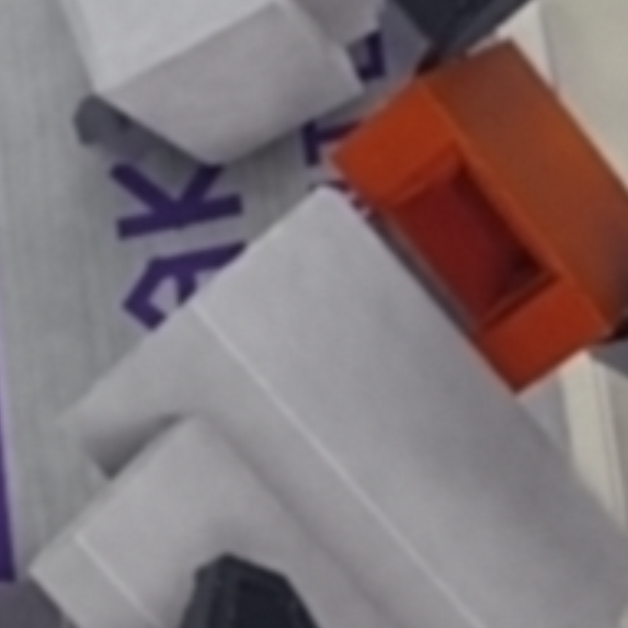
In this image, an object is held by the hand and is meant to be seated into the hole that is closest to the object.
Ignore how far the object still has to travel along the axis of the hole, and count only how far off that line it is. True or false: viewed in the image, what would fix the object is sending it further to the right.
True
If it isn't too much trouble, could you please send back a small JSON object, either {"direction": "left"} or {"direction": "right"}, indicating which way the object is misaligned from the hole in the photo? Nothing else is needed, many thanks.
{"direction": "left"}
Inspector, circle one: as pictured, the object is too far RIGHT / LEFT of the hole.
Left
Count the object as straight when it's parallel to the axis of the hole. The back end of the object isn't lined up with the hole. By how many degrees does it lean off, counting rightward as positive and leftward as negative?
+5°
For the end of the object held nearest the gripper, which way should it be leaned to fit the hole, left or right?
left
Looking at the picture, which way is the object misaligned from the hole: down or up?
Down
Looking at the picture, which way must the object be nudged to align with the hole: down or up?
Up
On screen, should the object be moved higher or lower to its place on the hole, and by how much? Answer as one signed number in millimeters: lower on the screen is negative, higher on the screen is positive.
+3 mm
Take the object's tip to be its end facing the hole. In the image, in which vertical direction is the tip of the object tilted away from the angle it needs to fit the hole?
Up
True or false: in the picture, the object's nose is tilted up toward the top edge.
True
